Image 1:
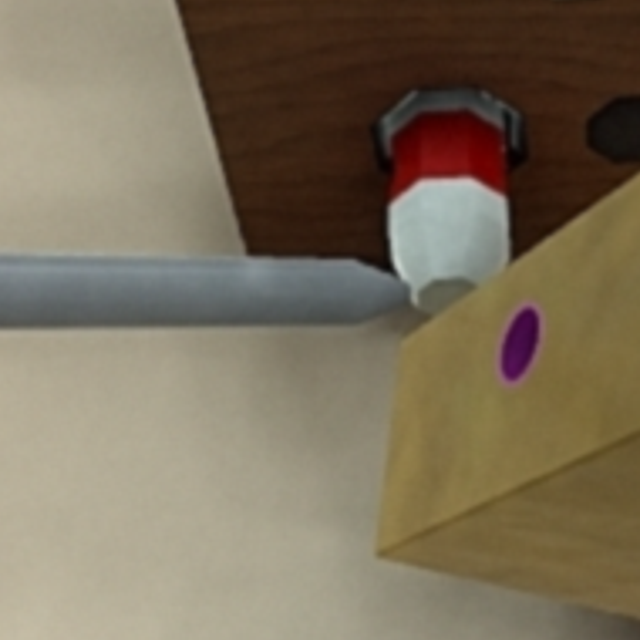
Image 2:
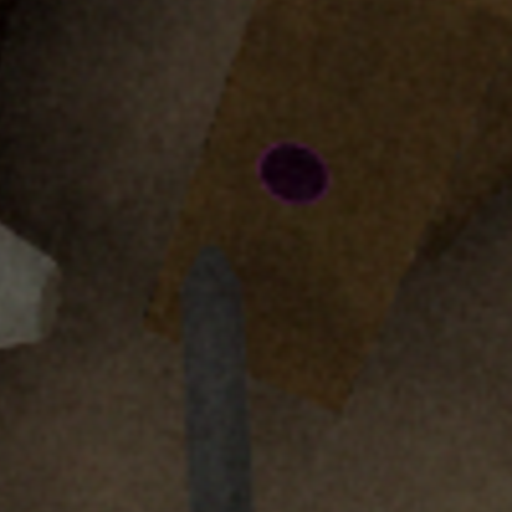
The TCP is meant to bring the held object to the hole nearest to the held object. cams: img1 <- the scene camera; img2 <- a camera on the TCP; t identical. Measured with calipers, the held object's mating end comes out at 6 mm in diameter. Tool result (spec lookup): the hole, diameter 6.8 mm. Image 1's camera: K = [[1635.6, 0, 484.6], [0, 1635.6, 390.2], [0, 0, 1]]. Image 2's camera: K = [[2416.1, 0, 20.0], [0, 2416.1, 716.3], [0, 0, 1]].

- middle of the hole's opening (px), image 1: (519, 344)
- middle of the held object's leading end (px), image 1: (407, 293)
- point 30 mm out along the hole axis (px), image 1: (201, 247)
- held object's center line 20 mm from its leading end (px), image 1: (207, 292)
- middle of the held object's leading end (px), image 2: (209, 252)
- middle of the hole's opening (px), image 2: (293, 173)
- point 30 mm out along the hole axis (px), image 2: (199, 361)
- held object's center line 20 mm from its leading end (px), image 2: (215, 383)
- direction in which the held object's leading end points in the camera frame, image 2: [0.03, -0.74, 0.67]
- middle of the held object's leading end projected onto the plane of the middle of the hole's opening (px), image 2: (237, 200)
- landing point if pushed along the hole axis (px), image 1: (493, 320)

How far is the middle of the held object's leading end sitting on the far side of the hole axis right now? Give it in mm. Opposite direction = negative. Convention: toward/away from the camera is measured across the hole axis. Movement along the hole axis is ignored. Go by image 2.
6.2

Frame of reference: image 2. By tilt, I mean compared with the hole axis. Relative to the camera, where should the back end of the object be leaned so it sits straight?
Away from the camera

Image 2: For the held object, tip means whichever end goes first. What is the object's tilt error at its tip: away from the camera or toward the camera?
The tip is off by 8° away from the camera.

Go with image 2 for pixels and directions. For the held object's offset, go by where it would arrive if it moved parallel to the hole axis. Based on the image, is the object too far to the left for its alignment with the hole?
Yes

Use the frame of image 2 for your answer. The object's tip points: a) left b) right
a
